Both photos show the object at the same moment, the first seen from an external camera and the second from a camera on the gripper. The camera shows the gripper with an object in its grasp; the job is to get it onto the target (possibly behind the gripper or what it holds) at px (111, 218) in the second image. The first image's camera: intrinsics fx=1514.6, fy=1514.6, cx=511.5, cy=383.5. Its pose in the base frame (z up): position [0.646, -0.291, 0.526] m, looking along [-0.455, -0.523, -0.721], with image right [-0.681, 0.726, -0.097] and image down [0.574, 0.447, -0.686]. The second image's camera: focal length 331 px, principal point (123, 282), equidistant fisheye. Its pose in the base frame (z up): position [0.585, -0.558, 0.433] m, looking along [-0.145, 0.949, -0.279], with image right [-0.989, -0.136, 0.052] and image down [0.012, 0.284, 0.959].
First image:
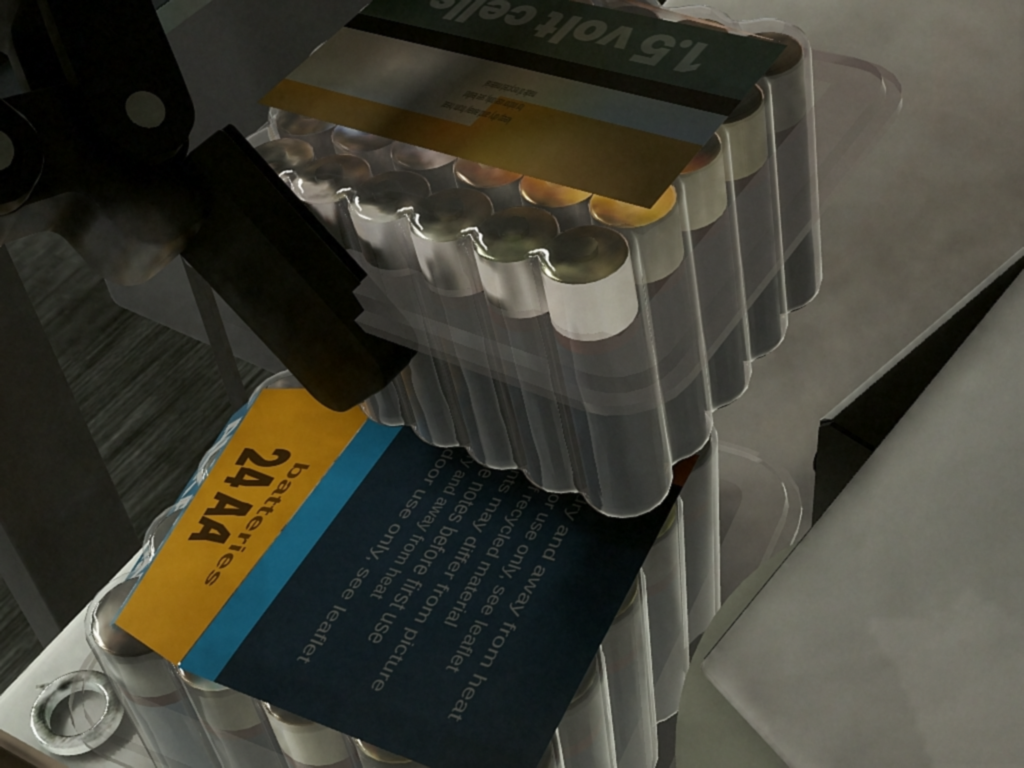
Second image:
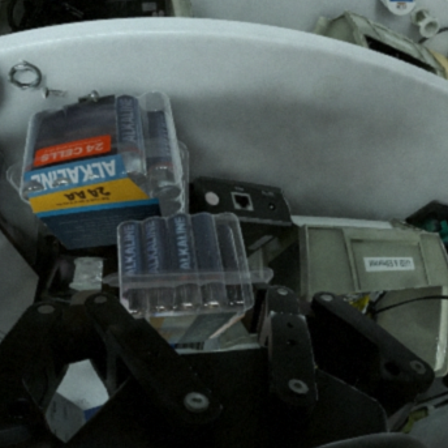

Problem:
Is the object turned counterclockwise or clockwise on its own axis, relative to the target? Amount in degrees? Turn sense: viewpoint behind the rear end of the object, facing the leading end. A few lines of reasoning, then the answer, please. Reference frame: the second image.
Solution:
Across its leading end, its midline runs from (119, 248) to (222, 245)
Matched to the target, that would run from (119, 251) to (224, 241)
So it's rolled about 9° clockwise
Final answer: clockwise, 9 degrees

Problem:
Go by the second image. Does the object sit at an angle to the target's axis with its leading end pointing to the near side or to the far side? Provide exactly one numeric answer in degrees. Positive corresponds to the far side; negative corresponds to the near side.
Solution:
5

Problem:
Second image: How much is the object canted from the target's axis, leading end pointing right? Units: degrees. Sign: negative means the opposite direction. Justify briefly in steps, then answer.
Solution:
Leading end at (172, 246)
30 mm back along its center line: (177, 302)
If it were straight, that would be at (177, 303)
The difference has a component of 0.5 px left
At about 2.05 px/mm, that's 0.5 / 2.05 = 0.2 mm
Its rear end leans asin(0.2 / 30) = 0° that way
Final answer: 0

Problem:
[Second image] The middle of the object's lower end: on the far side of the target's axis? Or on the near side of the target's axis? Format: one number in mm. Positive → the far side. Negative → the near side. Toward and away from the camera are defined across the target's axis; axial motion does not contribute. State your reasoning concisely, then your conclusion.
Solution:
The second image: leading end at (172, 246), target at (111, 218)
The first image: leading end at (551, 331), target at (407, 513)
Let g be the gap along the axis, d the offset away from the second image's camera, and s the offset to the right in the second image
s ≈ 29.6 mm
In the second image it looks 15.4 mm out along the axis: 0.89 g + 0.46 d - 0.05 s = 15.4
In the first image it looks 21.1 mm out along the axis: 0.64 g - 0.53 d + 0.56 s = 21.1
Solving: g = 14.4 mm, d = 8.8 mm
Final answer: 8.8
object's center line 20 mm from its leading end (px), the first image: (528, 225)
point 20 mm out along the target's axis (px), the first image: (385, 421)
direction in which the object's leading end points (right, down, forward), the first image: [0.18, 0.71, 0.68]
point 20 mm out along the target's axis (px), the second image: (113, 254)
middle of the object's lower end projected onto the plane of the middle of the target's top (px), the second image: (169, 221)
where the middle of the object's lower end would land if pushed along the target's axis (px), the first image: (558, 397)

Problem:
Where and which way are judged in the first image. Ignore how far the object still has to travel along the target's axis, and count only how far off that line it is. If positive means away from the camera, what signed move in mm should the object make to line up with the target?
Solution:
-17.8 mm

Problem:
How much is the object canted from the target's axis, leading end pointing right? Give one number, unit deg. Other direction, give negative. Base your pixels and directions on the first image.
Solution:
4

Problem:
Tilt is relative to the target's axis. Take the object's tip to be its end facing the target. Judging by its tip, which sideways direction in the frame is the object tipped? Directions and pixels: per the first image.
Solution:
Right
